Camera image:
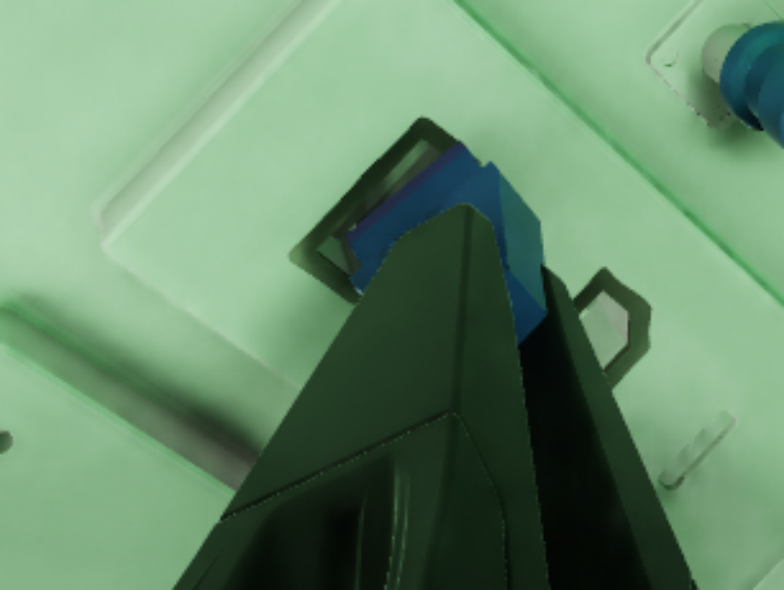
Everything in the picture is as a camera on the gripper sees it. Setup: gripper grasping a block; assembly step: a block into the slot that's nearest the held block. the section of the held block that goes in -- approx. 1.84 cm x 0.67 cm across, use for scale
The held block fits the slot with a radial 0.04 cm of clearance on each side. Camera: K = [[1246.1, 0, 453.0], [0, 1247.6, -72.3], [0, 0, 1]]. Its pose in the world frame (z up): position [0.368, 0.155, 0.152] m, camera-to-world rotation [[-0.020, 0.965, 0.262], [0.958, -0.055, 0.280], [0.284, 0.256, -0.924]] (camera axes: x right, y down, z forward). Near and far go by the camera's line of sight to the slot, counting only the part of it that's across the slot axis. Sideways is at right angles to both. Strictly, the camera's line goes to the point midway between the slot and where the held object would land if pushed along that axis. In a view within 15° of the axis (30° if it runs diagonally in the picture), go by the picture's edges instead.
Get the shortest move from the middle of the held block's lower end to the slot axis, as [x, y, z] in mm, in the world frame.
[1.6, -3.1, 0.0]

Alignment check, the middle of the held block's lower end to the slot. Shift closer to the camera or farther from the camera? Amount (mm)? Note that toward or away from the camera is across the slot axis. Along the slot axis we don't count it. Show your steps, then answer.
Leading end at [417, 203], slot at [389, 211]
Gap along the axis ≈ 1.8 mm
Pushed straight in, it lands at [413, 196]
Its miss has a component of 0.6 px closer to the camera
Scale that way ≈ 6.96 px/mm
Offset = 0.6 / 6.96 = 0.1 mm
=> Farther, 0.1 mm

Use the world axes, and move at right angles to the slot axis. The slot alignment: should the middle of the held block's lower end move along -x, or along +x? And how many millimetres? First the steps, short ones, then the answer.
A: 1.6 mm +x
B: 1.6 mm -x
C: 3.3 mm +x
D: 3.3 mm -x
Move right ≈ -3.5 mm, along [-0.43, 0.90, 0.00]
Move farther from the camera ≈ 0.1 mm, along [0.90, 0.43, 0.00]
x: -3.5 × -0.43 + 0.1 × 0.9 = 1.6 mm
=> A

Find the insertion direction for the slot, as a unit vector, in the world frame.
[0.00, 0.00, -1.00]

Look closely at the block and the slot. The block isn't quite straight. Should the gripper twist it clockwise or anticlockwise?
anticlockwise

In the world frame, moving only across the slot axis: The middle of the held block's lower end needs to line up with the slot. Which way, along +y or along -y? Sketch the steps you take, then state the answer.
Move right ≈ -3.5 mm, along [-0.43, 0.90, 0.00]
Move farther from the camera ≈ 0.1 mm, along [0.90, 0.43, 0.00]
y: -3.5 × 0.9 + 0.1 × 0.43 = -3.1 mm
=> -y

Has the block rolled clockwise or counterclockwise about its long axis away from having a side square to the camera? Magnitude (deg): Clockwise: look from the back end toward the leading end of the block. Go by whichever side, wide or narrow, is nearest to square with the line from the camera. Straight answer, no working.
Counterclockwise, 8°

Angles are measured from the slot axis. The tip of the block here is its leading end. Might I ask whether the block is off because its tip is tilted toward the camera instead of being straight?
Yes

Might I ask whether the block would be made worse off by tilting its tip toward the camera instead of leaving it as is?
Yes

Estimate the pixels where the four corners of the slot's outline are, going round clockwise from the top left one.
[422, 137], [462, 171], [356, 283], [314, 251]

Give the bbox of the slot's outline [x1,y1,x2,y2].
[314, 137, 462, 283]

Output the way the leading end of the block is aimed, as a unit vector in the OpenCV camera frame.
[-0.33, -0.30, 0.90]

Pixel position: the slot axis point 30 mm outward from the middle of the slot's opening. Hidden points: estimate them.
[458, 347]

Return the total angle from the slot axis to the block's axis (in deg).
4°
